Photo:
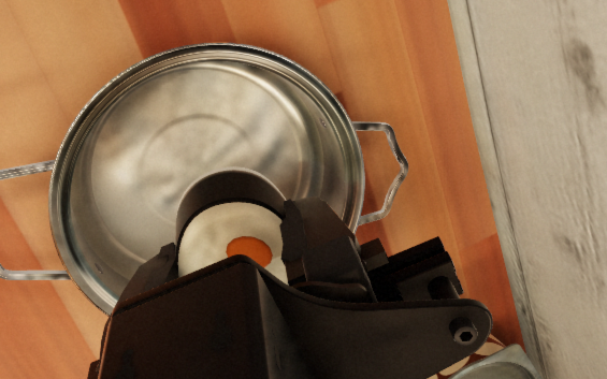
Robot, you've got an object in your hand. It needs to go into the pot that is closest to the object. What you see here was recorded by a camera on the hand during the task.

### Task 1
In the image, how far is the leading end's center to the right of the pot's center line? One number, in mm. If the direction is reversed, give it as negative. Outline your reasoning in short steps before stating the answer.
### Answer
Leading end at (237,224), pot at (219,203)
Gap along the axis ≈ 16.5 mm
Pushed straight in, it lands at (224,204)
Its miss has a component of 4.5 px right
Scale that way ≈ 3.2 px/mm
Offset = 4.5 / 3.2 = 1.4 mm
So: 1.4
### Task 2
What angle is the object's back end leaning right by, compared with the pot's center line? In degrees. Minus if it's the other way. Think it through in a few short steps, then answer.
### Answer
Leading end at (237,224)
10 mm back along its center line: (239,241)
If it were straight, that would be at (245,237)
The difference has a component of 6.3 px left
At about 3.53 px/mm, that's 6.3 / 3.53 = 1.8 mm
Its back end leans asin(1.8 / 10) = 10° that way, so its leading end points right
So: -10
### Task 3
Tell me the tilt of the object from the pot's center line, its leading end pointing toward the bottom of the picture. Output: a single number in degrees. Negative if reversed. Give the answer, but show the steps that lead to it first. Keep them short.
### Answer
Leading end at (237,224)
10 mm back along its center line: (239,241)
If it were straight, that would be at (245,237)
The difference has a component of 3.2 px toward the bottom of the picture
At about 3.25 px/mm, that's 3.2 / 3.25 = 1.0 mm
Its back end leans asin(1.0 / 10) = 6° that way, so its leading end points toward the top of the picture
So: -6
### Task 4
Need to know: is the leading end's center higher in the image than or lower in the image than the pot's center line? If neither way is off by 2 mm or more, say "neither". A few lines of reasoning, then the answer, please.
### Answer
Leading end at (237,224), pot at (219,203)
Gap along the axis ≈ 16.5 mm
Pushed straight in, it lands at (224,204)
Its miss has a component of 2.0 px toward the bottom of the picture
Scale that way ≈ 2.99 px/mm
Offset = 2.0 / 2.99 = 0.7 mm
So: neither
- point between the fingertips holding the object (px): (243,253)
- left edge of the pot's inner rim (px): (54,226)
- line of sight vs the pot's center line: 24°
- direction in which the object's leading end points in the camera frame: [-0.20, -0.46, 0.87]
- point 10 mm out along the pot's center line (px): (226,214)
